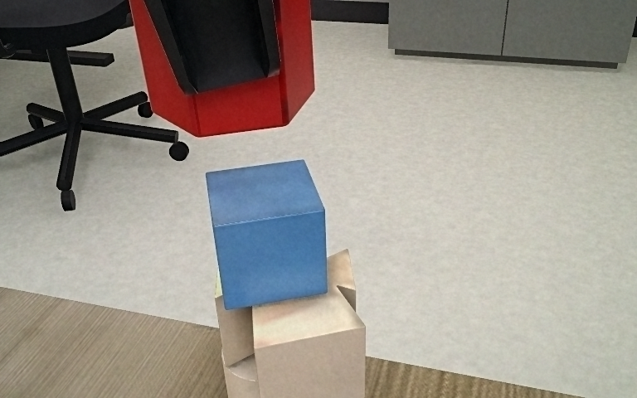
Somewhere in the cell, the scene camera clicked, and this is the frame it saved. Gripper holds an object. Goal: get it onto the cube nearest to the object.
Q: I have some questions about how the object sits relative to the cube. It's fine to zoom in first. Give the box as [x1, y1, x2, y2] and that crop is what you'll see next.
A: [110, 40, 360, 290]
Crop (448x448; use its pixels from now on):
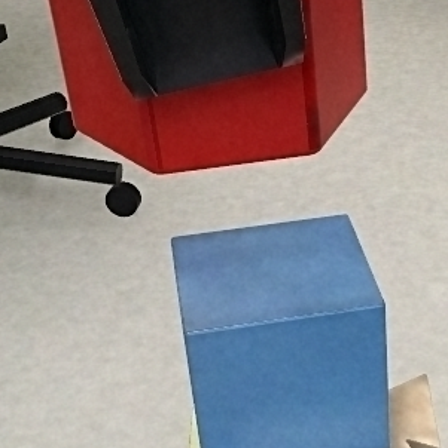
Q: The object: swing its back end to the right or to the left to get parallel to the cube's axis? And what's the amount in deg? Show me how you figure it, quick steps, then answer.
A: Lower end at (224, 111)
10 mm back along its center line: (216, 48)
If it were straight, that would be at (217, 48)
The difference has a component of 1.0 px to the left
At about 6.82 px/mm, that's 1.0 / 6.82 = 0.1 mm
Its back end leans asin(0.1 / 10) = 1° that way, so its lower end points to the right
Final answer: Right, 1 deg
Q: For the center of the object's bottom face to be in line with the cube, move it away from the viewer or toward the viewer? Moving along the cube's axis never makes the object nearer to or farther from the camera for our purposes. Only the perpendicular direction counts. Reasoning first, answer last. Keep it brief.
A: Lower end at (224, 111), cube at (272, 267)
Gap along the axis ≈ 24.5 mm
Pushed straight on, it lands at (240, 249)
Its miss has a component of 21.1 px away from the viewer
Scale that way ≈ 3.13 px/mm
Offset = 21.1 / 3.13 = 6.7 mm
Final answer: Toward
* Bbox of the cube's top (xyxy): [168, 211, 388, 334]
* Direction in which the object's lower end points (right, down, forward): [0.05, 0.85, 0.53]
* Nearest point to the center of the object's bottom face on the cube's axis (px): (258, 126)
